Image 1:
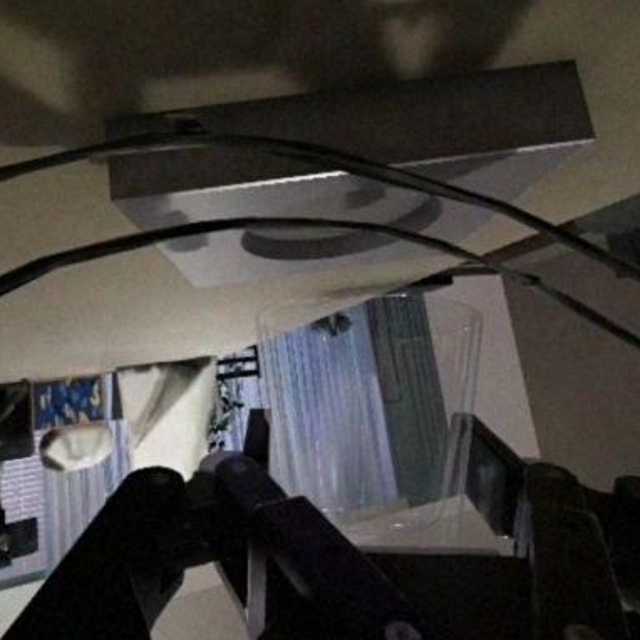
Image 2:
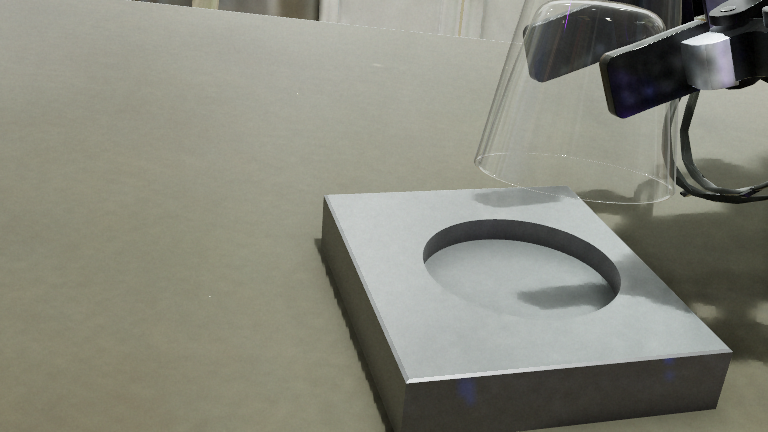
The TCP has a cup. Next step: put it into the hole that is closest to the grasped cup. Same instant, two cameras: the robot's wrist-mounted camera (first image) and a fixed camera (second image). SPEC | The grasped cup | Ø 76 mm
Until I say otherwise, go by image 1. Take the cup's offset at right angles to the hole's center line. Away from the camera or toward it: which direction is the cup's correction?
Away from the camera.
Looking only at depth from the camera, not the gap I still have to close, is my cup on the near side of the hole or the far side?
It's on the near side.
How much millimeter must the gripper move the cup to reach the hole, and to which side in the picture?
3.3 mm to the left
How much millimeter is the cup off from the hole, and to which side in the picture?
3.3 mm to the right
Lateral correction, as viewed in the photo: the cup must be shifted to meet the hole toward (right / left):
Left
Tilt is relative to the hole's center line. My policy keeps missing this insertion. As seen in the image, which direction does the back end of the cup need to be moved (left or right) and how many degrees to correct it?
Right, 9 degrees
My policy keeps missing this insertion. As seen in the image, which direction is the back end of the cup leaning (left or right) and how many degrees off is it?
Left, 9 degrees
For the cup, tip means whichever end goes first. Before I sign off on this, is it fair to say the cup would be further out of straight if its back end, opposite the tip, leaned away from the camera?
No
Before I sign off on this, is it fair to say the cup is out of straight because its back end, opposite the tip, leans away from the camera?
No
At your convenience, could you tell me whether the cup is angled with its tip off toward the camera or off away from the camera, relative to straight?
Away
